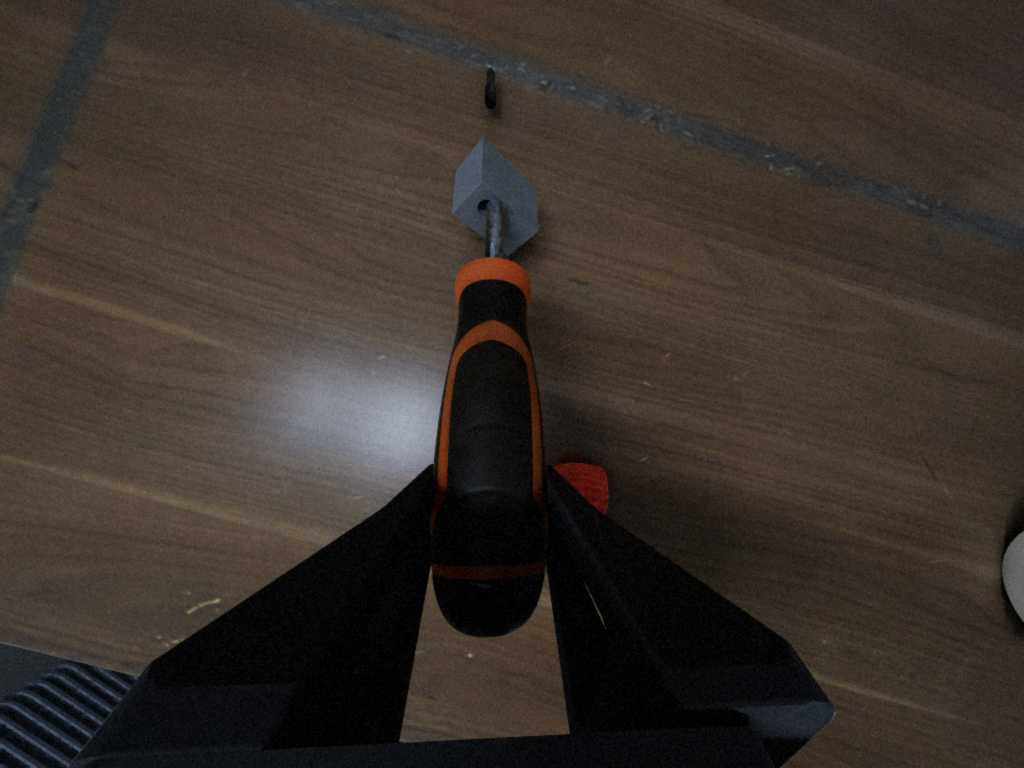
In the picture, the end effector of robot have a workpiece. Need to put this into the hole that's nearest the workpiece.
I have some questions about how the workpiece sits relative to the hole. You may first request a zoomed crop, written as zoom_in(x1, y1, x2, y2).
zoom_in(450, 160, 550, 260)
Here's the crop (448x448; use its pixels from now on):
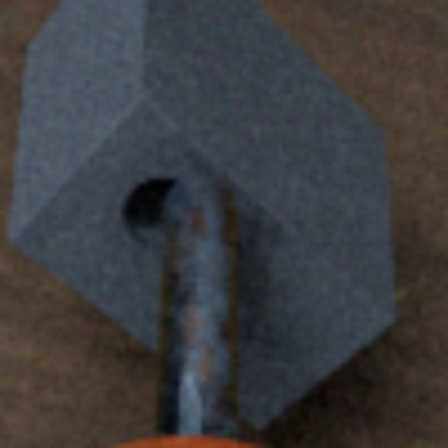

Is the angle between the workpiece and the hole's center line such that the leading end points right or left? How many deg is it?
0°

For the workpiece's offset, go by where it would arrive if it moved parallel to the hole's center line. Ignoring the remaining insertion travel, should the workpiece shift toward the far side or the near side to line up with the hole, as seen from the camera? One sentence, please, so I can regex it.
It should shift toward the far side.

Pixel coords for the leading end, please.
(200, 210)

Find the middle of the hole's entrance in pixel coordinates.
(165, 218)

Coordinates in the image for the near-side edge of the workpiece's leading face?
(202, 174)

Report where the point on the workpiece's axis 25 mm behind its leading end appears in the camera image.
(198, 374)

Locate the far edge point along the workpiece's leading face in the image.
(199, 243)

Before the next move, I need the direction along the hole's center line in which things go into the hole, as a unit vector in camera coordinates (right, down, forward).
[-0.01, -0.91, 0.41]

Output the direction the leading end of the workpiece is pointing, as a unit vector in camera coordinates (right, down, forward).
[-0.01, -0.91, 0.41]

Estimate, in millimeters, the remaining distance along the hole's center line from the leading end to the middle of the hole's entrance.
4.2 mm

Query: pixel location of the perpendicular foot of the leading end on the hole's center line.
(164, 243)

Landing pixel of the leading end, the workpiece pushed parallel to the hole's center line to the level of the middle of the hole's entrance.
(201, 184)

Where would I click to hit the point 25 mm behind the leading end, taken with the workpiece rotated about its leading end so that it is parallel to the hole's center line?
(197, 375)
